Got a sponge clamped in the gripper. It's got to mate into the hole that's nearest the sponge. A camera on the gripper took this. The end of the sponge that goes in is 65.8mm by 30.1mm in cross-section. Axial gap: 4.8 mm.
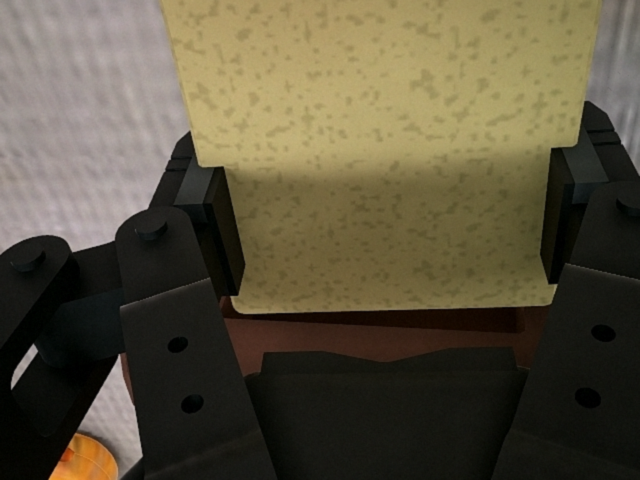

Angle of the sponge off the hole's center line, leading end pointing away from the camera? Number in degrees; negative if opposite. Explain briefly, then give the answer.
If it were straight, the sponge would be seen about 47° from end-on
It's seen about 52° from end-on
Its tail end leans 52 - 47 = 5° further from the camera, so its leading end points nearer to the camera
Answer: -5
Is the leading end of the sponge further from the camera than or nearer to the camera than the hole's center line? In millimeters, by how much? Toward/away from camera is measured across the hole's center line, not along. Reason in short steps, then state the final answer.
Leading end at (389, 267), hole at (372, 275)
Gap along the axis ≈ 4.8 mm
Pushed straight in, it lands at (390, 283)
Its miss has a component of 9.4 px nearer to the camera
Scale that way ≈ 3.03 px/mm
Offset = 9.4 / 3.03 = 3.1 mm
Answer: nearer, 3.1 mm
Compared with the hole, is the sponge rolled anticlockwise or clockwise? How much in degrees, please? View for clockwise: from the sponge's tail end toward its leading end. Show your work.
Across its leading end, its midline runs from (246, 272) to (540, 262)
Matched to the hole, that would run from (250, 263) to (542, 273)
So it's rolled about 6° anticlockwise
Answer: anticlockwise, 6°
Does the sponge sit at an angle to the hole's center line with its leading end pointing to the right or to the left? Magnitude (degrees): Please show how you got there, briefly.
Leading end at (389, 267)
50 mm back along its center line: (376, 45)
If it were straight, that would be at (372, 55)
The difference has a component of 4.9 px to the right
At about 5.74 px/mm, that's 4.9 / 5.74 = 0.9 mm
Its tail end leans asin(0.9 / 50) = 1° that way, so its leading end points to the left
Answer: left, 1°
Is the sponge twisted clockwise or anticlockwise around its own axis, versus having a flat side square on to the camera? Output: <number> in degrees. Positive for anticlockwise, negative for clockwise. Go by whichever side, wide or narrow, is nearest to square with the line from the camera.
-2
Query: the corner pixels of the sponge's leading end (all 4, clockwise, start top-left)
(257, 234), (528, 223), (555, 309), (234, 316)
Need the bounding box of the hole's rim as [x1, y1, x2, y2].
[216, 229, 526, 333]
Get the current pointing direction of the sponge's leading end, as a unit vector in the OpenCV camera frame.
[0.11, 0.81, 0.57]
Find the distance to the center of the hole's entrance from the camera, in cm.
15.1 cm
